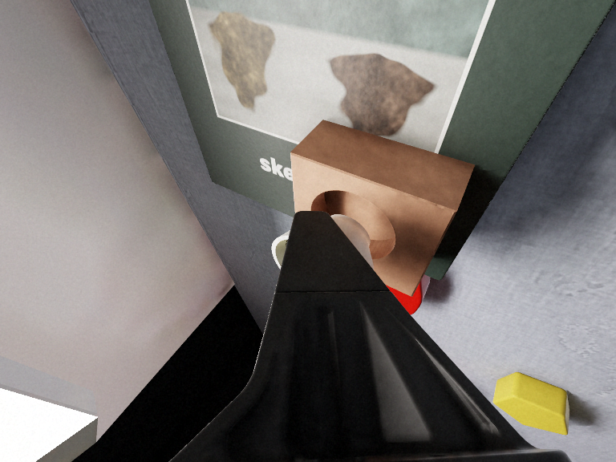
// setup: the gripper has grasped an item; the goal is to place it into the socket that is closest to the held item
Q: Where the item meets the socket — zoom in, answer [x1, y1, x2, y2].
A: [240, 130, 430, 320]
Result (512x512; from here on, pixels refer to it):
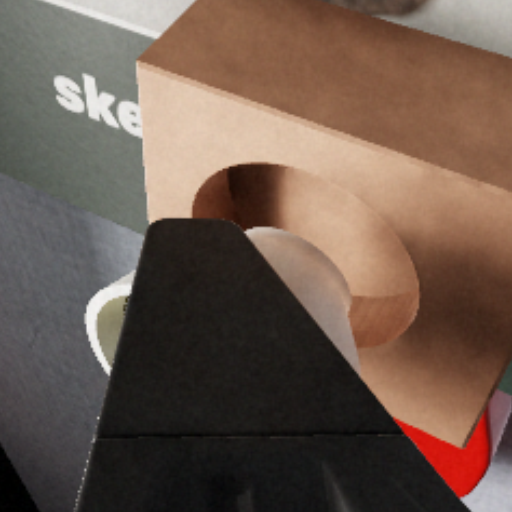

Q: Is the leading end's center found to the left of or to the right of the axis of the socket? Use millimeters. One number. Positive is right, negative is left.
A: 0.2

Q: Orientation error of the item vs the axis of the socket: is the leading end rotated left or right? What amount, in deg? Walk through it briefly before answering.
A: Leading end at (290, 278)
10 mm back along its center line: (257, 324)
If it were straight, that would be at (259, 325)
The difference has a component of 2.2 px left
At about 6.97 px/mm, that's 2.2 / 6.97 = 0.3 mm
Its rear end leans asin(0.3 / 10) = 2° that way, so its leading end points right
Answer: 2° right

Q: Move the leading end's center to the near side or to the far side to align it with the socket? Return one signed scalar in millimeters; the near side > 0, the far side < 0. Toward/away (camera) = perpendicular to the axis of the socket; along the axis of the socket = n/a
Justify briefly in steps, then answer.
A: Leading end at (290, 278), socket at (298, 262)
Gap along the axis ≈ 4.8 mm
Pushed straight in, it lands at (303, 256)
Its miss has a component of 7.6 px to the near side
Scale that way ≈ 3.96 px/mm
Offset = 7.6 / 3.96 = 1.9 mm
Answer: -1.9

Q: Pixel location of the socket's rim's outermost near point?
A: (345, 189)

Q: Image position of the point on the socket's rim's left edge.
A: (194, 196)

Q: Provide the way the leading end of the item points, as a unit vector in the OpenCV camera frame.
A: [0.54, -0.67, 0.51]

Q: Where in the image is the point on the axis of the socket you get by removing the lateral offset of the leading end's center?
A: (284, 283)
